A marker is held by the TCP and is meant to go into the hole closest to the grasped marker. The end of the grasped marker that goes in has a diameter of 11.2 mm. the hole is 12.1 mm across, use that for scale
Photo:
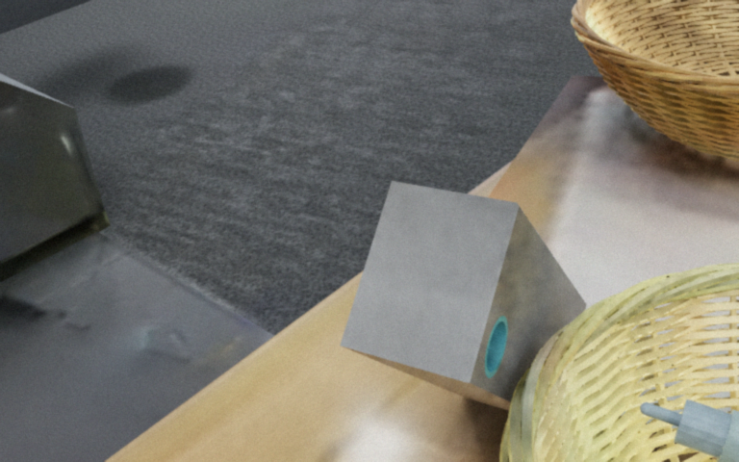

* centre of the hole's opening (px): (496, 346)
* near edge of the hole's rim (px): (489, 344)
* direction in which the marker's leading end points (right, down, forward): [-0.88, -0.27, 0.38]
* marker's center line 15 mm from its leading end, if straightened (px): (717, 427)
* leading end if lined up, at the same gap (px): (646, 386)
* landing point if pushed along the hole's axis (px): (488, 364)

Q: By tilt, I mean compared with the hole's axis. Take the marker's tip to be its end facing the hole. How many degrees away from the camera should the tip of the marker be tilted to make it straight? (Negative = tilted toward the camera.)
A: 5°

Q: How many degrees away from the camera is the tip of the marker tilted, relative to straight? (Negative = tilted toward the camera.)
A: -5°

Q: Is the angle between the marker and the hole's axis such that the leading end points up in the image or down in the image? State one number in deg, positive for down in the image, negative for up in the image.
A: -4

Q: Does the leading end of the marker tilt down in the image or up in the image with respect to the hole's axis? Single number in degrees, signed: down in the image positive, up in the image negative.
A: -4

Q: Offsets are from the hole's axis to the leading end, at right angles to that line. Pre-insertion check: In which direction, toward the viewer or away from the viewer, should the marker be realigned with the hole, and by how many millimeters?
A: Away from the viewer, 3.0 mm
